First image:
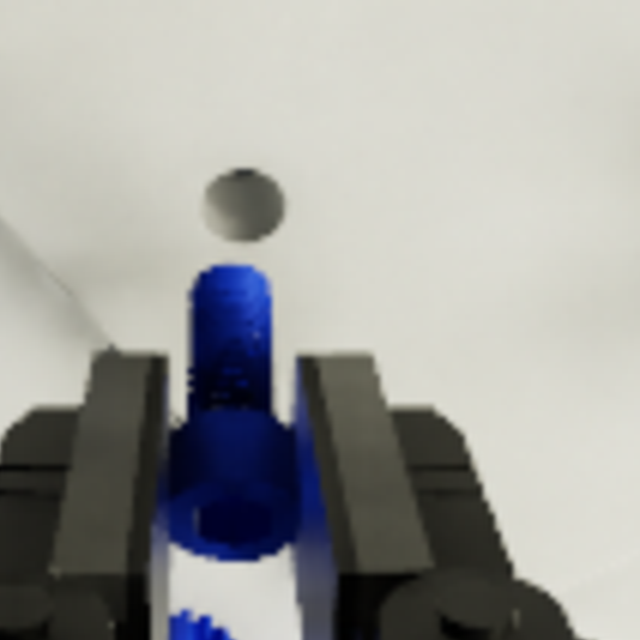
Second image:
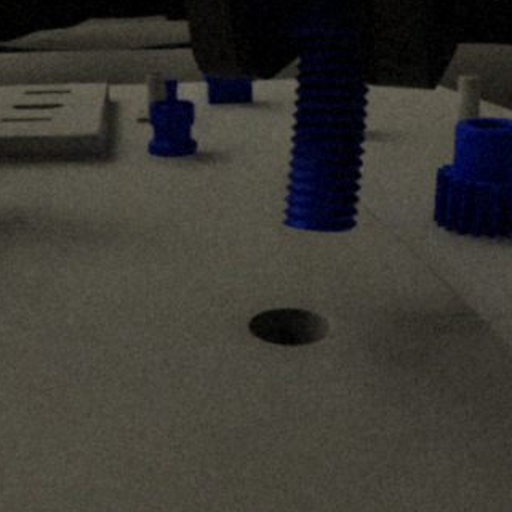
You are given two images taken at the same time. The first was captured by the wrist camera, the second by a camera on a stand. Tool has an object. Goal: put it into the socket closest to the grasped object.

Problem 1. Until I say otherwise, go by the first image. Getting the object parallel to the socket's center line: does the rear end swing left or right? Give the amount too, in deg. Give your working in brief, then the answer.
Leading end at (230, 291)
20 mm back along its center line: (232, 448)
If it were straight, that would be at (235, 419)
The difference has a component of 4.6 px left
At about 11.17 px/mm, that's 4.6 / 11.17 = 0.4 mm
Its rear end leans asin(0.4 / 20) = 1° that way, so its leading end points right
So: right, 1 deg
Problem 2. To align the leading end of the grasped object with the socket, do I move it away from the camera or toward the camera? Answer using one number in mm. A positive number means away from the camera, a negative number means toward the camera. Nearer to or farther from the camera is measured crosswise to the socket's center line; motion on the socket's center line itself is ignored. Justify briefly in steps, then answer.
The first image: leading end at (230, 291), socket at (242, 207)
The second image: leading end at (318, 225), socket at (290, 325)
Let g be the gap along the axis, d the offset away from the first image's camera, and s the offset to the right in the first image
s ≈ -1.6 mm
In the first image it looks 8.3 mm out along the axis: 0.52 g + 0.85 d + 0.01 s = 8.3
In the second image it looks 10.8 mm out along the axis: 0.9 g + 0.42 d + 0.14 s = 10.8
Solving: g = 10.8 mm, d = 3.2 mm
So: -3.2
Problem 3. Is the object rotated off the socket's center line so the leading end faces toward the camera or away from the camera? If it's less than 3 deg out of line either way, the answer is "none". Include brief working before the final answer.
If it were straight, the object would be seen about 35° from end-on
It's seen about 45° from end-on
Its rear end leans 45 - 35 = 10° away from the camera, so its leading end points toward the camera
So: toward
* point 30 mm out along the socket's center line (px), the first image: (252, 385)
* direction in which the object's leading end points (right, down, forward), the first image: [-0.06, -0.65, 0.76]
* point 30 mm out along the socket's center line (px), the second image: (297, 49)
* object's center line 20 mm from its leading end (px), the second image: (335, 39)
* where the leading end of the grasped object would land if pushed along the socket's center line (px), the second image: (313, 316)
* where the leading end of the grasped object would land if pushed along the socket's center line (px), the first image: (228, 233)
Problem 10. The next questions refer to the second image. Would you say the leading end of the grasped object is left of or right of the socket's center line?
right
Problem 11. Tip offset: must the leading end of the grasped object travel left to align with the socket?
yes
